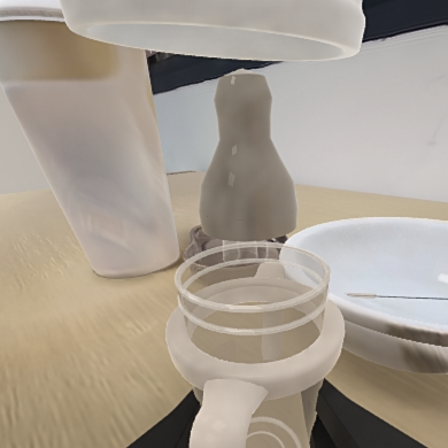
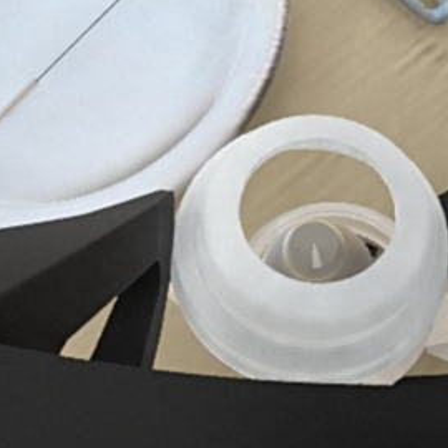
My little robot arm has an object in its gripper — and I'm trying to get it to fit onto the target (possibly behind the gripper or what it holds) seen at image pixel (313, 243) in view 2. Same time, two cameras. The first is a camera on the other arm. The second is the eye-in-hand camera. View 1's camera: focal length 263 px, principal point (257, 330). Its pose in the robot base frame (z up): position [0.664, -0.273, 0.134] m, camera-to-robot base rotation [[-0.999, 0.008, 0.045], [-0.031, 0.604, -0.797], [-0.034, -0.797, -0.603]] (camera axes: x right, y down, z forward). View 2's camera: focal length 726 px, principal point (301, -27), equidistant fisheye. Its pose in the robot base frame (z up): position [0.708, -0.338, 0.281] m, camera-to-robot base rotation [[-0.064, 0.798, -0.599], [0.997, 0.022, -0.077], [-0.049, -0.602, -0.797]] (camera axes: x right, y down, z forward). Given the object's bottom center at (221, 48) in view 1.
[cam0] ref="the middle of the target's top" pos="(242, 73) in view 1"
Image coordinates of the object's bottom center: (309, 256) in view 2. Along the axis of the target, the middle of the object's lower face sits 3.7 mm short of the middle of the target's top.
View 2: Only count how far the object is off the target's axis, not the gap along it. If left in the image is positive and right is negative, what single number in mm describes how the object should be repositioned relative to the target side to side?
-1.2 mm
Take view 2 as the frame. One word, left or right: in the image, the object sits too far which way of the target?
left
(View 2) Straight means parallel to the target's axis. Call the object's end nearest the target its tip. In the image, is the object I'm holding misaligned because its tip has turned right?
No
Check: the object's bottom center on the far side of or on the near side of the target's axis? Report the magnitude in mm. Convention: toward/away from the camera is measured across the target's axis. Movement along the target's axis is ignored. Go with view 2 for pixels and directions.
3.5 mm to the near side
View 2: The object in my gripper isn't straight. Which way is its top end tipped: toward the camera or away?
Away from the camera.
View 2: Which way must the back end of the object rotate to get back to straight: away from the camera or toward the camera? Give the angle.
Toward the camera, 4°
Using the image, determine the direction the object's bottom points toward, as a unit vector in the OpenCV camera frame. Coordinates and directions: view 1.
[-0.05, 0.73, 0.68]
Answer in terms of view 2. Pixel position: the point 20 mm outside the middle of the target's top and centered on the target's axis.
(309, 211)
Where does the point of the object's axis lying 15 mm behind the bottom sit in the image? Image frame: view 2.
(315, 227)
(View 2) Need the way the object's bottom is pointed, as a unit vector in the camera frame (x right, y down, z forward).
[-0.05, 0.66, 0.75]
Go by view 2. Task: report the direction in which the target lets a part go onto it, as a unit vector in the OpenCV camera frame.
[0.05, 0.60, 0.80]
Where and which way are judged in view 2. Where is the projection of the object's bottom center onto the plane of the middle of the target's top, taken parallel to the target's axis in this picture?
(310, 261)
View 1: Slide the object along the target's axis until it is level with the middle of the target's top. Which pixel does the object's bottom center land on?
(223, 74)
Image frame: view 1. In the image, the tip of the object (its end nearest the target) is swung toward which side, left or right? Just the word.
left
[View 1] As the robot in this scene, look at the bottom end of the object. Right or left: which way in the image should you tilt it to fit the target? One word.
right
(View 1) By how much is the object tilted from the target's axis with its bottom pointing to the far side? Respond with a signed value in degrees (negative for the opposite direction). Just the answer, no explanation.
6
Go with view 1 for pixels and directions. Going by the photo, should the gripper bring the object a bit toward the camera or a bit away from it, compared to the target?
A bit toward the camera, 0.8 mm.
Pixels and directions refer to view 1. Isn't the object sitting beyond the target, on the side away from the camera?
Yes
